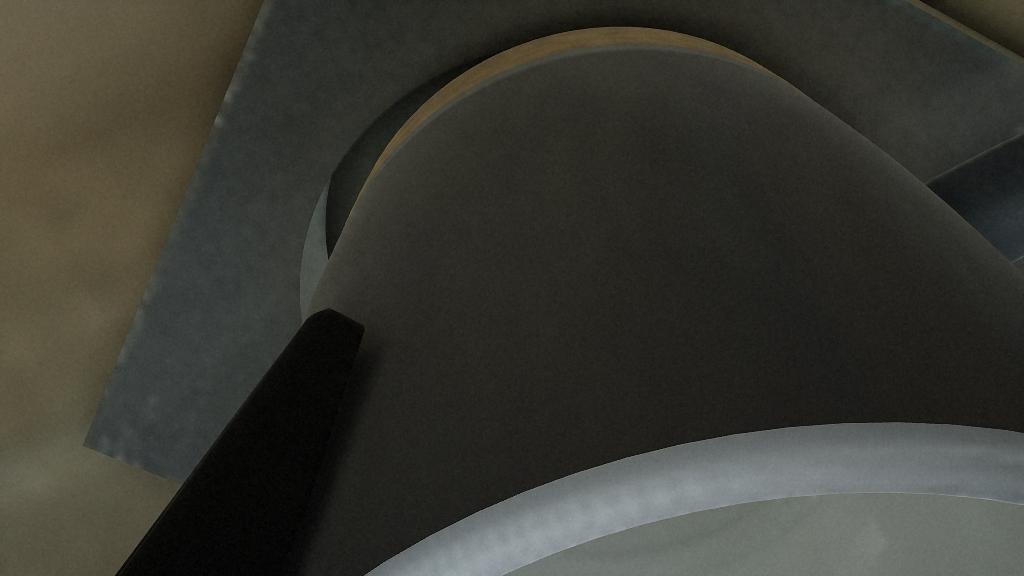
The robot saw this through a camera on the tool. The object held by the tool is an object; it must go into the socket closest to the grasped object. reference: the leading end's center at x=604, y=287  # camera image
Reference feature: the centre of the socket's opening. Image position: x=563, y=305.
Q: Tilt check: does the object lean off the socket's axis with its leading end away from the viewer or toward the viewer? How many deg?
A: 0.5 degrees away

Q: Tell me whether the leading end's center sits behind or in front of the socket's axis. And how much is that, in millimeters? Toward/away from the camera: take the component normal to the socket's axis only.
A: 5.3 mm in front

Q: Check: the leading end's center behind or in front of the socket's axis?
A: in front

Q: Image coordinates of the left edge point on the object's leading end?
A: x=344, y=320

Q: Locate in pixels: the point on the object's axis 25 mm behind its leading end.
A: x=622, y=374

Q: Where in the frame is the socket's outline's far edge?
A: x=590, y=521

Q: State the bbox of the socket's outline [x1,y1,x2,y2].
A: [301, 42, 828, 521]

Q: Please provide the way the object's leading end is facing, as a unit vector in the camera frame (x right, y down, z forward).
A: [-0.02, -0.42, 0.91]

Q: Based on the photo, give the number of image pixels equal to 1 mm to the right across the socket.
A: 6.7

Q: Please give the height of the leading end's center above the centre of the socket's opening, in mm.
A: 6.3

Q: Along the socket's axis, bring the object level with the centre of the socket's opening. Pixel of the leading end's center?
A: x=601, y=268

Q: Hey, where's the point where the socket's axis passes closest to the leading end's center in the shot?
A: x=564, y=325
